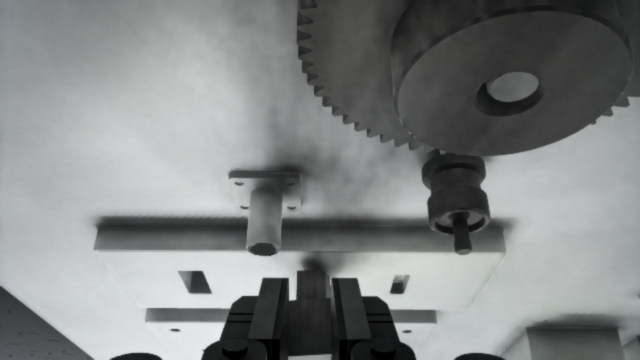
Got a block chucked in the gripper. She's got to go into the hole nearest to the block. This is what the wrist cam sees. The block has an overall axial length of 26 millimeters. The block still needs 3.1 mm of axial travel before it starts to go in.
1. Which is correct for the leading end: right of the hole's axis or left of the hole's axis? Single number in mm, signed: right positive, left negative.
+0.5

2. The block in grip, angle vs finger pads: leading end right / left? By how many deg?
0 degrees

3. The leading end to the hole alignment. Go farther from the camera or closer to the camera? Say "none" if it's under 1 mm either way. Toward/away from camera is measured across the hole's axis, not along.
Farther

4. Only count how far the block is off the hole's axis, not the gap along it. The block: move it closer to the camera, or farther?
Farther

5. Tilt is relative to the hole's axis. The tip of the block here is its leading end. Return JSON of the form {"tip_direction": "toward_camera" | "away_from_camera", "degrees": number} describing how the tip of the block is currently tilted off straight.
{"tip_direction": "away_from_camera", "degrees": 5}

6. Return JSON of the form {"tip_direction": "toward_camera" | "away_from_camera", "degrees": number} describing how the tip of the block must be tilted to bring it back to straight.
{"tip_direction": "toward_camera", "degrees": 5}
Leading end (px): (315, 282)
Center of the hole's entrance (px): (314, 283)
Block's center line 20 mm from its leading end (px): (315, 347)
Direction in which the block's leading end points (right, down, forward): [0.00, -0.81, 0.59]
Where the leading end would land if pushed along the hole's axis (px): (315, 272)
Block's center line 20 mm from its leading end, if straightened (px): (315, 349)
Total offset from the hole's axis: 8.9 mm
